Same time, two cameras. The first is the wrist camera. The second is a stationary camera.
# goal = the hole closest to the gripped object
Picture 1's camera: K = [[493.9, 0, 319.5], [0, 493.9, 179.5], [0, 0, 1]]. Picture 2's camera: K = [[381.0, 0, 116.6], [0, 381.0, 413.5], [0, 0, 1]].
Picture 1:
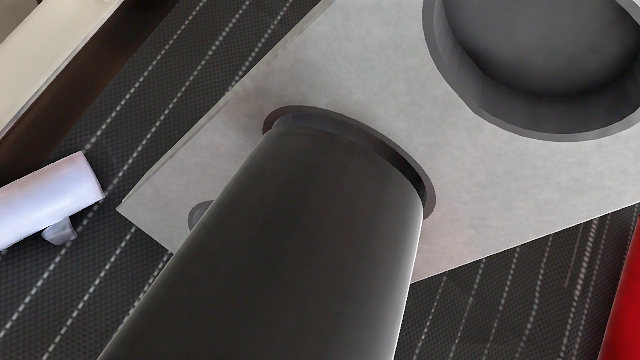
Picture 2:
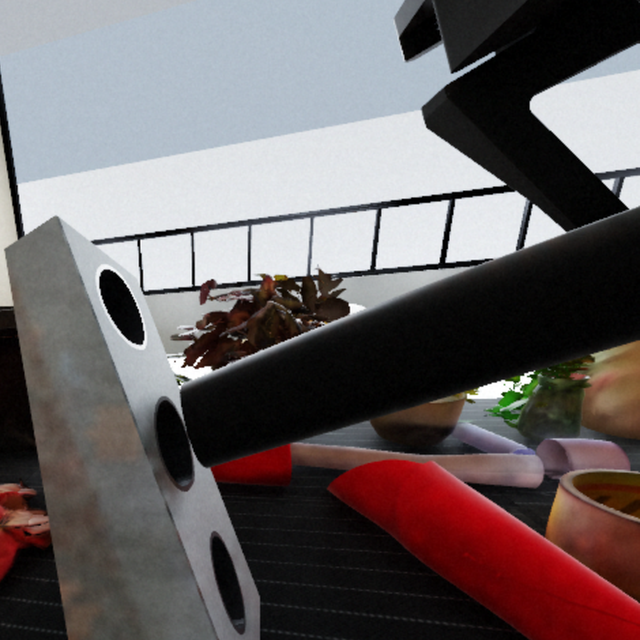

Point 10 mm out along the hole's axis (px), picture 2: (200, 432)
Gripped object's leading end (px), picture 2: (194, 424)

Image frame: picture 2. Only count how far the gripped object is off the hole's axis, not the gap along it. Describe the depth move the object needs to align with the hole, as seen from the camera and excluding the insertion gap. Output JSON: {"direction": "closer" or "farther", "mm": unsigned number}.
{"direction": "farther", "mm": 2}

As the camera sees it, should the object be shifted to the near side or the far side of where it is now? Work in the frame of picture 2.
the far side
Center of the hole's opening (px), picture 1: (346, 170)

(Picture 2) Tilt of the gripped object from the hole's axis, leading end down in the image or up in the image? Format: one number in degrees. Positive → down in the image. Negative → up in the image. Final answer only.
0
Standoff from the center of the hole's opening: 9 mm
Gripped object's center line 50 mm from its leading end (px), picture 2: (344, 372)
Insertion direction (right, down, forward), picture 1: [0.30, -0.64, 0.71]
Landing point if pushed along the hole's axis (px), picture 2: (170, 432)
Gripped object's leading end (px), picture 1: (341, 183)
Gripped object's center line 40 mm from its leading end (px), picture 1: (280, 317)

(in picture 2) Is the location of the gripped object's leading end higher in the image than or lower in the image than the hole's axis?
Higher
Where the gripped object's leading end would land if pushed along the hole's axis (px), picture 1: (350, 160)
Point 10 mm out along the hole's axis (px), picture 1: (336, 195)
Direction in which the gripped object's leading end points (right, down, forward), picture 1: [0.32, -0.63, 0.71]
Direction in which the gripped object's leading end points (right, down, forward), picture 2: [-0.86, 0.34, 0.39]

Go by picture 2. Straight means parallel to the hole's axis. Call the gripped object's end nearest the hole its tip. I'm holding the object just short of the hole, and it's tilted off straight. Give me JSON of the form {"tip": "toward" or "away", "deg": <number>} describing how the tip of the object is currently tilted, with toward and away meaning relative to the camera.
{"tip": "away", "deg": 2}

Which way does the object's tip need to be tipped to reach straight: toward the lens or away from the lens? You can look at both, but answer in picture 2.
Toward the lens, by 2°.
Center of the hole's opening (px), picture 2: (175, 440)

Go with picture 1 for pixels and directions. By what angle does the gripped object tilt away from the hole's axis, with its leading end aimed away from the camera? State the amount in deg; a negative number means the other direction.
0

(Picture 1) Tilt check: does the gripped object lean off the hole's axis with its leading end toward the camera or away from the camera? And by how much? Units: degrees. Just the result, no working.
0°
